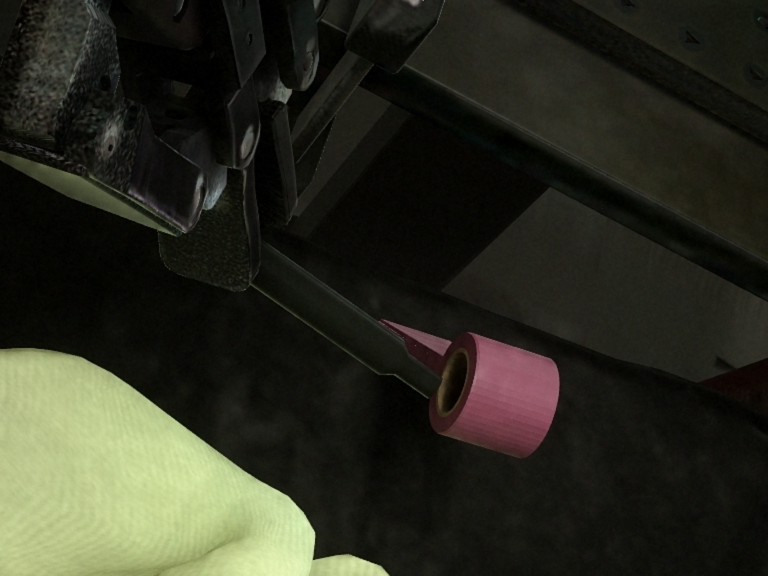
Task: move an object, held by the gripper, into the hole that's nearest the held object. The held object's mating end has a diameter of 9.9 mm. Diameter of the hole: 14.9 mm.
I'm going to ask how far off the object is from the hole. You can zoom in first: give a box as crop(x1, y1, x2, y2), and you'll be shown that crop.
crop(330, 270, 530, 470)
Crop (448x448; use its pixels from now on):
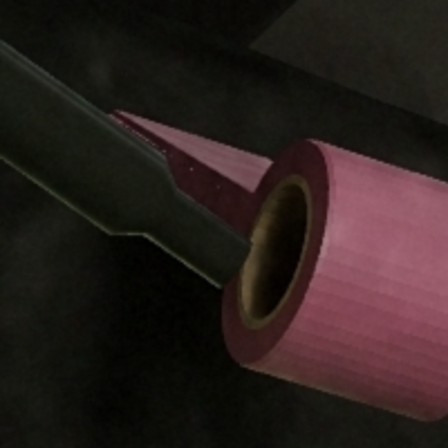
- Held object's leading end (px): (235, 264)
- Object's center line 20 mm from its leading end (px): (83, 156)
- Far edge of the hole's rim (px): (249, 244)
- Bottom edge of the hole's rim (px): (253, 320)
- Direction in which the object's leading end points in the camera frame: [0.80, 0.57, 0.19]
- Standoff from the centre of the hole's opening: 2.5 mm
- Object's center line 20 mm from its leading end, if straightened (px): (63, 210)
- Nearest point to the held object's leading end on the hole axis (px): (252, 245)
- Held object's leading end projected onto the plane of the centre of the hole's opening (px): (256, 270)
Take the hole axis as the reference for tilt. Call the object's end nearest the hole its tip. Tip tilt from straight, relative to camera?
6° toward the camera.
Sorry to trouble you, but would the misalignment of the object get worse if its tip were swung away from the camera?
No
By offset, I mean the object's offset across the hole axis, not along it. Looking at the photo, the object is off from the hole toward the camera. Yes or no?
No
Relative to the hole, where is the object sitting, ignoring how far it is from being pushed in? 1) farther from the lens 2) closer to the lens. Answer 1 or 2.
1
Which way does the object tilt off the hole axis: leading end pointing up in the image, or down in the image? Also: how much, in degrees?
17° down
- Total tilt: 18°
